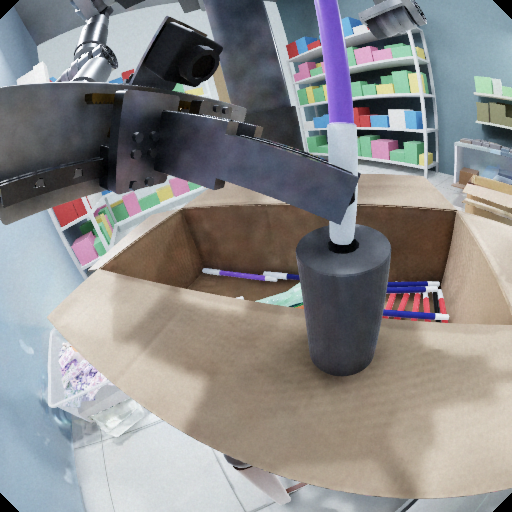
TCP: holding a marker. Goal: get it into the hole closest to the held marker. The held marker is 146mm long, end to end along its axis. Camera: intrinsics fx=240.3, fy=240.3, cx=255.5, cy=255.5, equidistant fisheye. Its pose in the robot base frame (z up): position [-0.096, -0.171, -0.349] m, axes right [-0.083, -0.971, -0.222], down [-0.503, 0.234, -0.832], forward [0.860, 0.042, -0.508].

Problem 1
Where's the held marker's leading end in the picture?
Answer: [341, 241]
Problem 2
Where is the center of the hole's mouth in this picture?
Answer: [343, 244]
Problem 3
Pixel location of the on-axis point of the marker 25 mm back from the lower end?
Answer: [343, 169]
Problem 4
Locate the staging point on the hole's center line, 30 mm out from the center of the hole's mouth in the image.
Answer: [335, 160]
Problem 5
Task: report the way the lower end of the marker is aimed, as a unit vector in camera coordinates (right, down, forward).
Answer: [0.07, 0.92, 0.39]
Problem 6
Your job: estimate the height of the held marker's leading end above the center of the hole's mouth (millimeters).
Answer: 1.1
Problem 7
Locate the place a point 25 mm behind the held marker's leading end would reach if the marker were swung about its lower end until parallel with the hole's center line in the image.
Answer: [335, 172]
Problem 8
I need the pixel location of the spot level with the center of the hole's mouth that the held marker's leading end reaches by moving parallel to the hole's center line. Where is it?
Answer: [341, 243]
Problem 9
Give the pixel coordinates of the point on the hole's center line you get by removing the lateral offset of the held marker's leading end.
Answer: [343, 242]
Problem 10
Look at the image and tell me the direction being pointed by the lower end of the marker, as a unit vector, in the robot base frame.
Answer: [-0.13, 0.16, -0.98]
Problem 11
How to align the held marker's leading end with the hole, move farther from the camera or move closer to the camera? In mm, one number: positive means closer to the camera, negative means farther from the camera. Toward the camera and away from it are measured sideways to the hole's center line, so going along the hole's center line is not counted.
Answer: 0.6
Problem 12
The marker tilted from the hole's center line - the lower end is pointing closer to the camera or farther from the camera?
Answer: closer
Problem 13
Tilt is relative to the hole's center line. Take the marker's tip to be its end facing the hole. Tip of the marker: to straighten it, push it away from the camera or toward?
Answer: Away
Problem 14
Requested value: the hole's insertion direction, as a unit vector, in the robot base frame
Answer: [0.00, 0.00, -1.00]
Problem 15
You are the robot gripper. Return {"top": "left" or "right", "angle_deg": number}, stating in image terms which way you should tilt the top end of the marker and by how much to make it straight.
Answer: {"top": "left", "angle_deg": 6}
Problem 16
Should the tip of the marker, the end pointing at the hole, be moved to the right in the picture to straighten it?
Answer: Yes
